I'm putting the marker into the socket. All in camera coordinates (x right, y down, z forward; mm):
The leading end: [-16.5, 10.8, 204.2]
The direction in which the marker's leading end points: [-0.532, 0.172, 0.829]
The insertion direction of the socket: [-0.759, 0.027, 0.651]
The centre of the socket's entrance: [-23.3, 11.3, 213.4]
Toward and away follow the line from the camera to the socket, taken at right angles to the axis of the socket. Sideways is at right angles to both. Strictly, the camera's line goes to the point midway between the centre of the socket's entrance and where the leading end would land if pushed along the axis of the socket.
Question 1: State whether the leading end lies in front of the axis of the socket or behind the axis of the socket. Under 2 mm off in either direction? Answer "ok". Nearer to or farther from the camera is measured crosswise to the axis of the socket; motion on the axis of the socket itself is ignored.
in front
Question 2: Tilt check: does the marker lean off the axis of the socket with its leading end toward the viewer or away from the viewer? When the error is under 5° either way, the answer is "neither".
away
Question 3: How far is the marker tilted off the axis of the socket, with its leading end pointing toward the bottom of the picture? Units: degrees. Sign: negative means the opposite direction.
8
